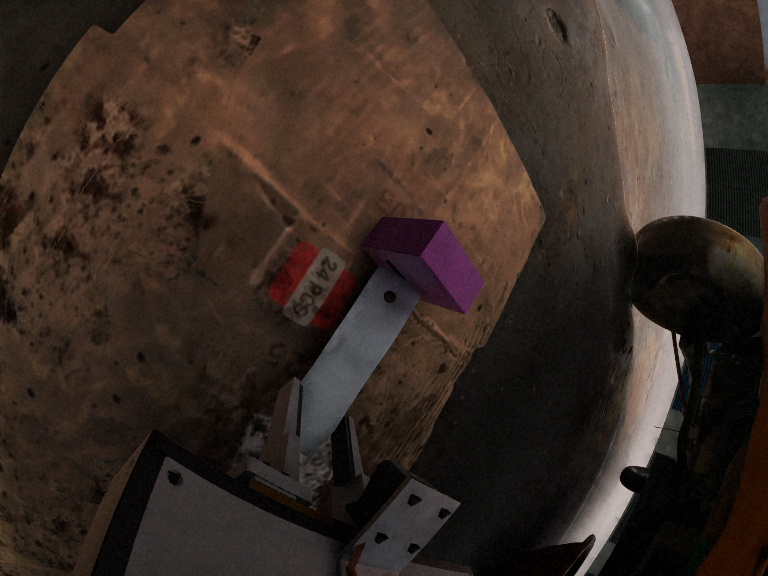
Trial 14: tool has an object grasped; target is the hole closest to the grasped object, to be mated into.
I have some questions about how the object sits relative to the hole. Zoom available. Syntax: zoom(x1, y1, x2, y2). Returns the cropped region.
zoom(280, 240, 490, 450)
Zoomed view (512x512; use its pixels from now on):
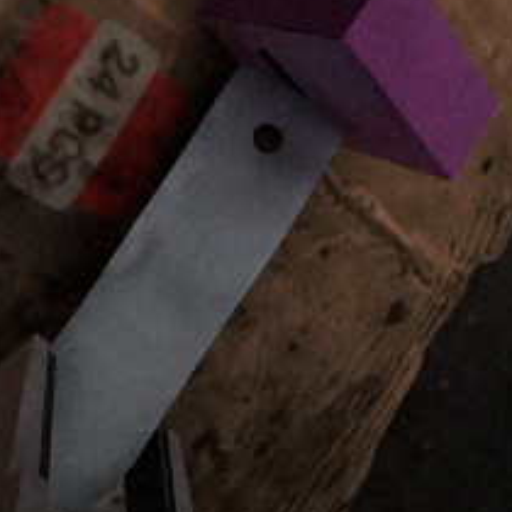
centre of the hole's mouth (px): (298, 92)
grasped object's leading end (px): (299, 93)
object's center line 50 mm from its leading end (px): (191, 255)
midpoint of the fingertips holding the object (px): (90, 405)
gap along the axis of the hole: 1.0 mm
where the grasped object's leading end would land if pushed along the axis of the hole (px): (301, 90)

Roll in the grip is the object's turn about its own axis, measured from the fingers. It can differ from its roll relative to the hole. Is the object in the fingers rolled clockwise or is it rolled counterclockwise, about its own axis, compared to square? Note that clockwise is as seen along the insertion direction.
counterclockwise

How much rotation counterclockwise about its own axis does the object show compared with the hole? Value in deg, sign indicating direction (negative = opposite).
33

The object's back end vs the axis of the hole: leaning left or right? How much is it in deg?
right, 1 deg

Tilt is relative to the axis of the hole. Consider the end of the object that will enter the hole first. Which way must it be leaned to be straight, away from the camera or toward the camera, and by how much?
Toward the camera, 5°

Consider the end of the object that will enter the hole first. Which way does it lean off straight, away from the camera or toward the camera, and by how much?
Away from the camera, 5°
